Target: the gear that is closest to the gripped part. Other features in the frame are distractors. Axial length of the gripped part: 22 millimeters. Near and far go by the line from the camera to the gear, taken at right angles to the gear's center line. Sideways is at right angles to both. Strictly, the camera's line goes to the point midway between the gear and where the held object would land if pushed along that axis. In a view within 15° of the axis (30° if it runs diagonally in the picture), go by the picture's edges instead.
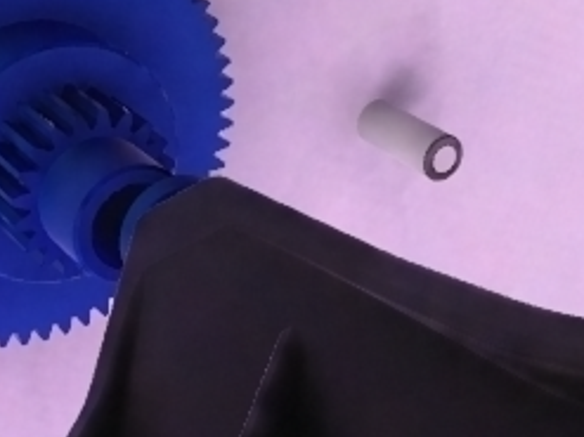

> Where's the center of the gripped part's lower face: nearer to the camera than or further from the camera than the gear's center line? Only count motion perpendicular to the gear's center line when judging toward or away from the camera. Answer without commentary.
Further
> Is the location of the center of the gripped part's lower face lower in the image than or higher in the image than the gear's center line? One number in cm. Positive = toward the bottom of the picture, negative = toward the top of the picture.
-0.26
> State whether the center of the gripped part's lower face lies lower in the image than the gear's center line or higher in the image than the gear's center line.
Higher
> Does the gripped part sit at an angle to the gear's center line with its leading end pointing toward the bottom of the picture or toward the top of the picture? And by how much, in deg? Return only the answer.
Down, 0.4 degrees
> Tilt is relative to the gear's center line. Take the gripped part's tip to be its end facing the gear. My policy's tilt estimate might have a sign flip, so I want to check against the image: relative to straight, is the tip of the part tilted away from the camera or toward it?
The tip is tilted away from the camera.
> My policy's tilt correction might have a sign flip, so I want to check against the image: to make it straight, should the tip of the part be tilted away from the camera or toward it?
The tip should be tilted toward the camera.
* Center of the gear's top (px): [134, 226]
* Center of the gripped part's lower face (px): [175, 231]
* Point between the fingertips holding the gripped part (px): [224, 228]
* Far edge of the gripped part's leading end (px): [214, 264]
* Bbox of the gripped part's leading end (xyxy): [118, 173, 230, 289]
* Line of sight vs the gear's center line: 35.5 degrees
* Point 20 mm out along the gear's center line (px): [218, 297]
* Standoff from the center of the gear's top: 0.25 cm
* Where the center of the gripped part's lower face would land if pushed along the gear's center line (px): [165, 224]
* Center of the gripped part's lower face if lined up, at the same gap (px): [143, 234]
